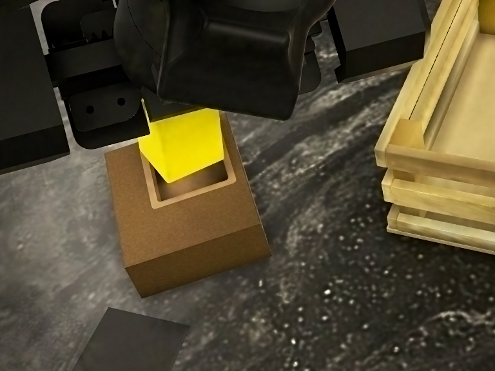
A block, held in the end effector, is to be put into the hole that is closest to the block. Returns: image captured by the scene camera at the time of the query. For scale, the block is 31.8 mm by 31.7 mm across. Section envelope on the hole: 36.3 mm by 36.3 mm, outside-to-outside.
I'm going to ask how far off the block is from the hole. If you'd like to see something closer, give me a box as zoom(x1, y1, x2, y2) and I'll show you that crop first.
zoom(100, 90, 260, 250)
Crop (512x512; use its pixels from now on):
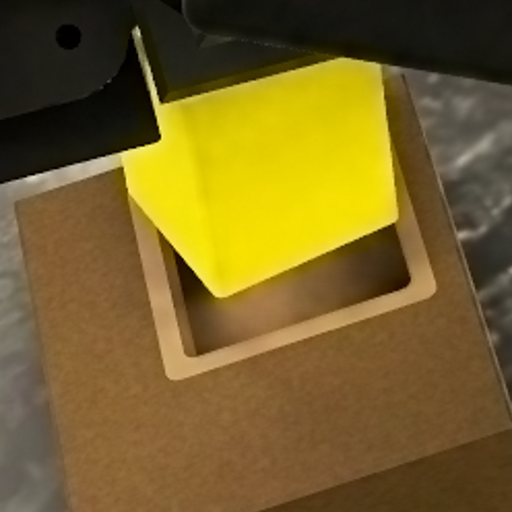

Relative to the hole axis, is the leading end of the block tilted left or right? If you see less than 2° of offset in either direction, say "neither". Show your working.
Leading end at (262,204)
20 mm back along its center line: (245,103)
If it were straight, that would be at (225,116)
The difference has a component of 23.7 px right
At about 6.7 px/mm, that's 23.7 / 6.7 = 3.5 mm
Its back end leans asin(3.5 / 20) = 10° that way, so its leading end points left
So: left

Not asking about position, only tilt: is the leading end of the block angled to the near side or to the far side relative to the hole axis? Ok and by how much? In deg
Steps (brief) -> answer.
If it were straight, the block would be seen about 45° from end-on
It's seen about 50° from end-on
Its back end leans 50 - 45 = 5° to the far side, so its leading end points to the near side
So: near side, 5°

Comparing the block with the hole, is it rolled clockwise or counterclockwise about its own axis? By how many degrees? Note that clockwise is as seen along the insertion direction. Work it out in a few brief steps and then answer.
Across its leading end, its midline runs from (170,244) to (351,165)
Matched to the hole, that would run from (160,224) to (362,184)
So it's rolled about 19° counterclockwise
So: counterclockwise, 19°

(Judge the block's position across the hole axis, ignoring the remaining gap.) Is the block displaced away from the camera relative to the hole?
Yes

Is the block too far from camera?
Yes

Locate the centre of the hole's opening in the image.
(277,239)

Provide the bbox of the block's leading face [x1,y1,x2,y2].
[125, 114, 402, 301]

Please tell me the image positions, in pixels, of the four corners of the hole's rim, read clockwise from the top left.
(149,195), (365,124), (413,285), (185,360)

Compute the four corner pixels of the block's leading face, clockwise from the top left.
(125,189), (303,114), (402,220), (217,301)

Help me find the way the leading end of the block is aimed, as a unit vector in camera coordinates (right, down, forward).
[0.07, 0.74, 0.67]

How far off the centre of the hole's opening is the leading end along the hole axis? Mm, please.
6.4 mm

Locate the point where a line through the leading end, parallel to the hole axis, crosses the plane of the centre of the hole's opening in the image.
(273,231)
